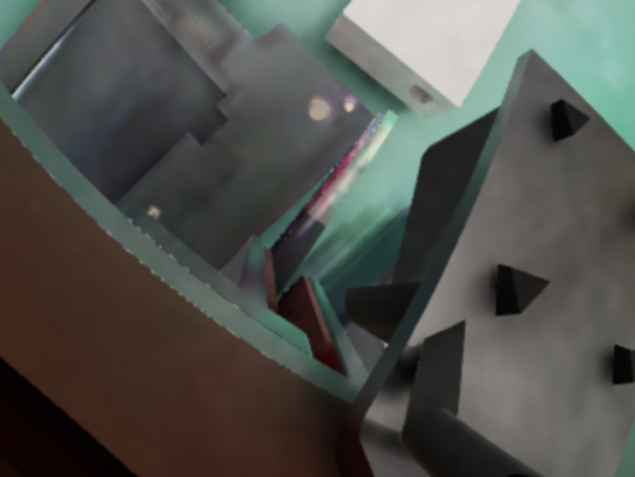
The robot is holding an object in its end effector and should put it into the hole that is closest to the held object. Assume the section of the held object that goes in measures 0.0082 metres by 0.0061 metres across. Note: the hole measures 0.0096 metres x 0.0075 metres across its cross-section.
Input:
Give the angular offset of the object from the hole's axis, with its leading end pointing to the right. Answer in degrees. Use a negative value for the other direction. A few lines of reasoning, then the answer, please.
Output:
Leading end at [388, 114]
50 mm back along its center line: [286, 256]
If it were straight, that would be at [284, 255]
The difference has a component of 1.9 px to the right
At about 3.73 px/mm, that's 1.9 / 3.73 = 0.5 mm
Its back end leans asin(0.5 / 50) = 1° that way, so its leading end points to the left
Answer: -1
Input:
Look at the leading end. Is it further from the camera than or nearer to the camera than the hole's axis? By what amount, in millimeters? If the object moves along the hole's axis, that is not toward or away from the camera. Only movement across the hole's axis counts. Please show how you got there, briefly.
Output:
Leading end at [388, 114], hole at [419, 94]
Gap along the axis ≈ 12.1 mm
Pushed straight in, it lands at [409, 83]
Its miss has a component of 3.8 px nearer to the camera
Scale that way ≈ 1.31 px/mm
Offset = 3.8 / 1.31 = 2.9 mm
Answer: Nearer, 2.9 mm
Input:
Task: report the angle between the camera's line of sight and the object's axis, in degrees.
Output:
70°
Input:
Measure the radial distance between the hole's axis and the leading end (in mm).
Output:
5.3 mm
